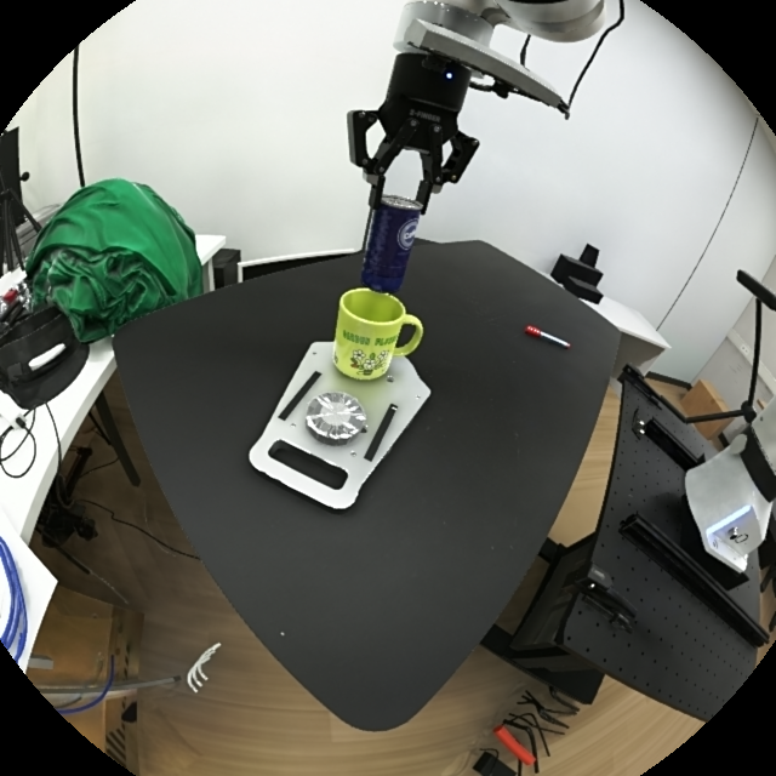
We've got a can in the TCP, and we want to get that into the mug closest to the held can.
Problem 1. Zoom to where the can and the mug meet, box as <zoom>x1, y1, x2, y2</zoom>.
<zoom>270, 180, 460, 370</zoom>
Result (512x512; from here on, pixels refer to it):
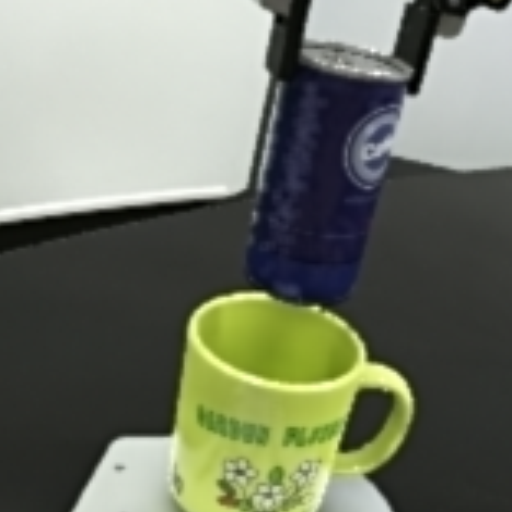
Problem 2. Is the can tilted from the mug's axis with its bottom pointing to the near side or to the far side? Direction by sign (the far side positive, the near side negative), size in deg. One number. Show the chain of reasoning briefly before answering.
If it were straight, the can would be seen about 64° from end-on
It's seen about 63° from end-on
Its rear end leans 64 - 63 = 1° to the near side, so its bottom points to the far side
Final answer: 1
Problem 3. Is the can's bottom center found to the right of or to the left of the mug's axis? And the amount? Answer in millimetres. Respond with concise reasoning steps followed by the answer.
Bottom at (298, 279), mug at (278, 336)
Gap along the axis ≈ 33.4 mm
Pushed straight in, it lands at (283, 340)
Its miss has a component of 5.9 px right
Scale that way ≈ 2.12 px/mm
Offset = 5.9 / 2.12 = 2.8 mm
Final answer: right, 2.8 mm
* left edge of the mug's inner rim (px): (197, 319)
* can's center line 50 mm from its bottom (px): (321, 179)
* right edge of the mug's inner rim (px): (359, 355)
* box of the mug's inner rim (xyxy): [197, 296, 359, 384]
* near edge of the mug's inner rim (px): (268, 380)
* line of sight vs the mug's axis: 60°
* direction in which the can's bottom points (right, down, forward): [-0.20, 0.68, 0.70]
